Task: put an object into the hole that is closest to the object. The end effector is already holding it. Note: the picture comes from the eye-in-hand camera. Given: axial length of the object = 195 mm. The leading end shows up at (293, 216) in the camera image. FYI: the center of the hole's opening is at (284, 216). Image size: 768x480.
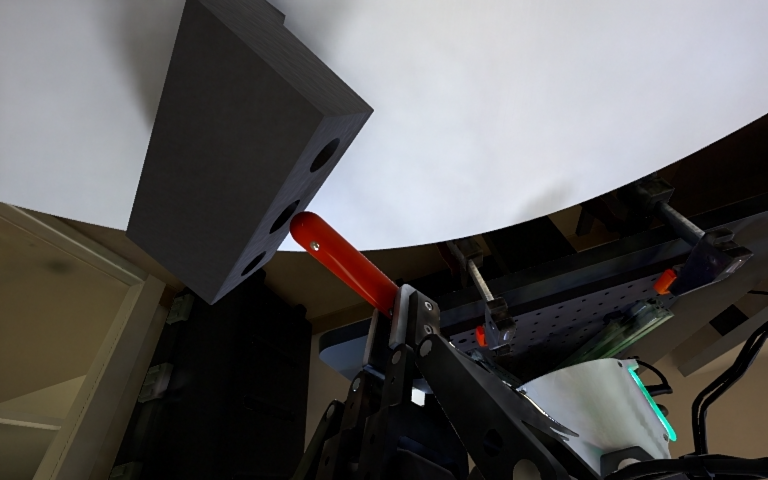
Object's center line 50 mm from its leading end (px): (369, 282)
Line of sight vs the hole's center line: 78 degrees
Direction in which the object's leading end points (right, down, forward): [-0.75, -0.66, -0.09]
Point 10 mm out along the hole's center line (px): (300, 230)
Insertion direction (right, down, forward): [-0.75, -0.66, -0.08]
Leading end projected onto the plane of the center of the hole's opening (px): (289, 213)
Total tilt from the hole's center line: 0 degrees
